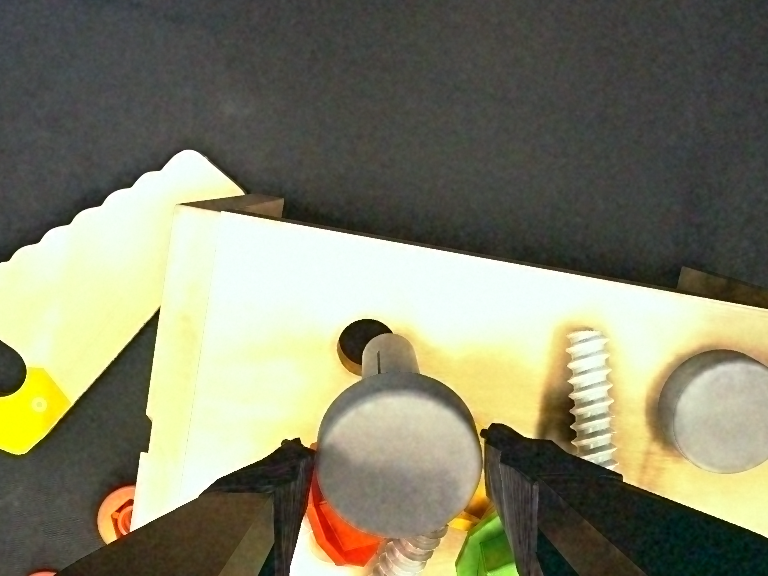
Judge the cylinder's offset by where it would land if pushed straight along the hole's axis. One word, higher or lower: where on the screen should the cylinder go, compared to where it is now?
higher

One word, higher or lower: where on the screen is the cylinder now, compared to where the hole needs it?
lower

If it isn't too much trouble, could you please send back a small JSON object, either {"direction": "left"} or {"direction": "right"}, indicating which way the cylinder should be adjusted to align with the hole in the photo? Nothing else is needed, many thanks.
{"direction": "left"}

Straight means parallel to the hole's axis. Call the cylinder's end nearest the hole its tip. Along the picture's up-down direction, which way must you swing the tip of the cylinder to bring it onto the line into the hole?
Downward

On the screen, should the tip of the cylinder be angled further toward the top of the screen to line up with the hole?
No

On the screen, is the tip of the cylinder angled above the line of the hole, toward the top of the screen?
Yes
